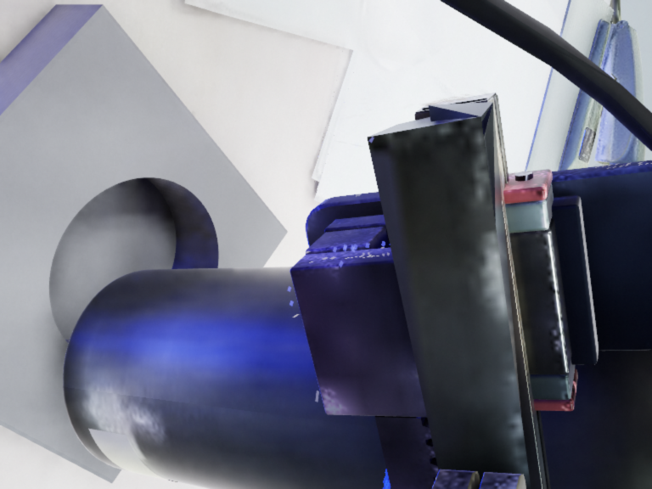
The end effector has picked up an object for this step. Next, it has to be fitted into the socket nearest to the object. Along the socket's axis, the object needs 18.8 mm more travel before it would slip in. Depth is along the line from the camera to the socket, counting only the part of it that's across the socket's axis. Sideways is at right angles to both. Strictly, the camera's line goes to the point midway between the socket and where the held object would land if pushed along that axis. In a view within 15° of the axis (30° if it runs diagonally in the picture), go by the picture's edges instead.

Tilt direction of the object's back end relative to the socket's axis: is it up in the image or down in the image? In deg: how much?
up, 17°
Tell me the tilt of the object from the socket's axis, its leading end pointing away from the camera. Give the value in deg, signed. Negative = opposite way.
0
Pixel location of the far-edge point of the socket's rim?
(204, 310)
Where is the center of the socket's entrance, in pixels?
(141, 273)
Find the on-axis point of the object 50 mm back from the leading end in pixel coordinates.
(247, 377)
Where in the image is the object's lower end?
(143, 367)
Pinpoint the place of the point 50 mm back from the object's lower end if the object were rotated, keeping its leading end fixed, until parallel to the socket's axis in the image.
(230, 419)
